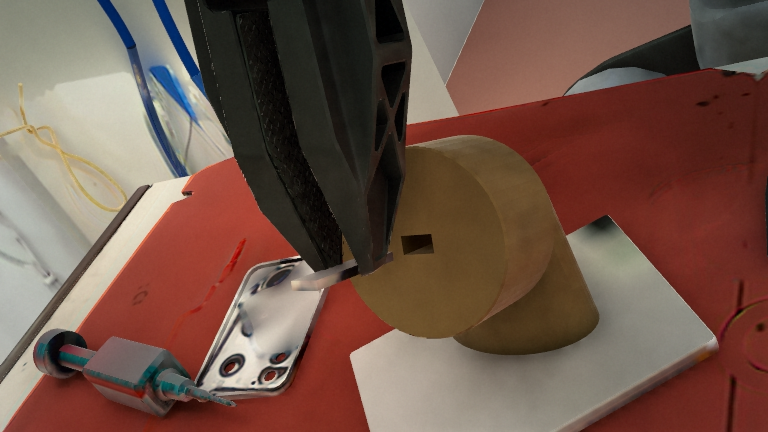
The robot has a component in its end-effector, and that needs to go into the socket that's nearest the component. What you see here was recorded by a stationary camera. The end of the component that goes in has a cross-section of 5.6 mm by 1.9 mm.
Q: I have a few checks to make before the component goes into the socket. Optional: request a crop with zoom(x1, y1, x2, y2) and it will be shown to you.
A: zoom(280, 170, 470, 360)
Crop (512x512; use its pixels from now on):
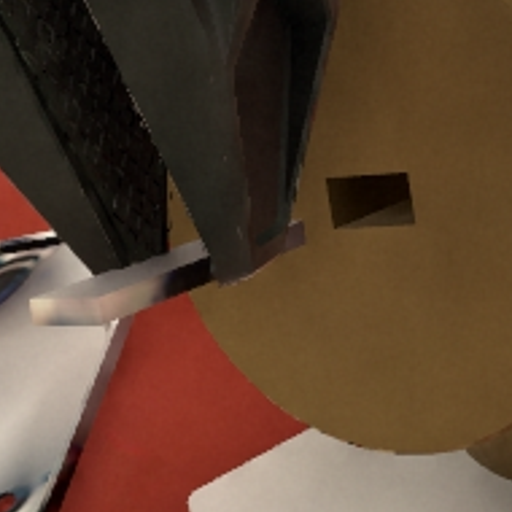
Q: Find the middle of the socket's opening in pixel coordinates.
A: (370,201)
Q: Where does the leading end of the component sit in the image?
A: (283,229)
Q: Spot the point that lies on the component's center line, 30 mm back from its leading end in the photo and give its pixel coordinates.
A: (68,309)
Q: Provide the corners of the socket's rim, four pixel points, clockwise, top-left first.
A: (325,178), (407,172), (415,224), (333,229)
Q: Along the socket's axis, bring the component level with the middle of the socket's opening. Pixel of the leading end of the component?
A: (371,194)
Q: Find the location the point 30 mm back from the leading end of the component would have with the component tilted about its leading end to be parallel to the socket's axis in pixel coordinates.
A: (44,323)
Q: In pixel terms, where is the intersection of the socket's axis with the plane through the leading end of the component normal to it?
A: (281,236)
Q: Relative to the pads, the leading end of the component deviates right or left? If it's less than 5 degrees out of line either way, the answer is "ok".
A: ok
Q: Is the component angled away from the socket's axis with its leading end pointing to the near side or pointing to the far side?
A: Far side
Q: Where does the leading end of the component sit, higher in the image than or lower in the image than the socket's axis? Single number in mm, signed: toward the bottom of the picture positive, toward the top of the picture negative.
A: 0
